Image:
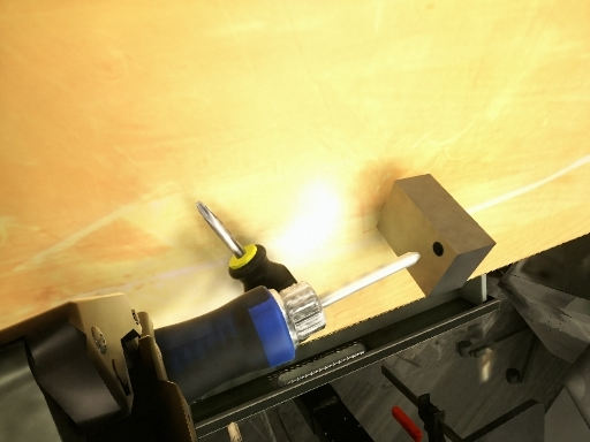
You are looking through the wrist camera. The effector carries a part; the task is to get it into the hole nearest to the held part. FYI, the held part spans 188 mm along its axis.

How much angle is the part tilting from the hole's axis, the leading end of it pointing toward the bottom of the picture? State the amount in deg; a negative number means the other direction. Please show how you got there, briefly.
Leading end at [418, 255]
50 mm back along its center line: [330, 295]
If it were straight, that would be at [329, 280]
The difference has a component of 14.6 px toward the bottom of the picture
At about 2.2 px/mm, that's 14.6 / 2.2 = 6.6 mm
Its rear end leans asin(6.6 / 50) = 8° that way, so its leading end points toward the top of the picture
Answer: -8

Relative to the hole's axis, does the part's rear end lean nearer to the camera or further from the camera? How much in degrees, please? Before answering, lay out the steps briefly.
Leading end at [418, 255]
50 mm back along its center line: [330, 295]
If it were straight, that would be at [329, 280]
The difference has a component of 5.5 px further from the camera
At about 0.83 px/mm, that's 5.5 / 0.83 = 6.6 mm
Its rear end leans asin(6.6 / 50) = 8° that way, so its leading end points nearer to the camera
Answer: 8 degrees further

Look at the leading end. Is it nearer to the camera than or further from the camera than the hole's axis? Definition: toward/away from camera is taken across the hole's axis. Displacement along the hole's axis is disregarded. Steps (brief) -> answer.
Leading end at [418, 255], hole at [438, 249]
Gap along the axis ≈ 15.4 mm
Pushed straight in, it lands at [442, 248]
Its miss has a component of 4.2 px nearer to the camera
Scale that way ≈ 1.3 px/mm
Offset = 4.2 / 1.3 = 3.2 mm
Answer: Nearer
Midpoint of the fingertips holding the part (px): [146, 363]
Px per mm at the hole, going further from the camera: 1.3
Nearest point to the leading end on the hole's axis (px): [414, 255]
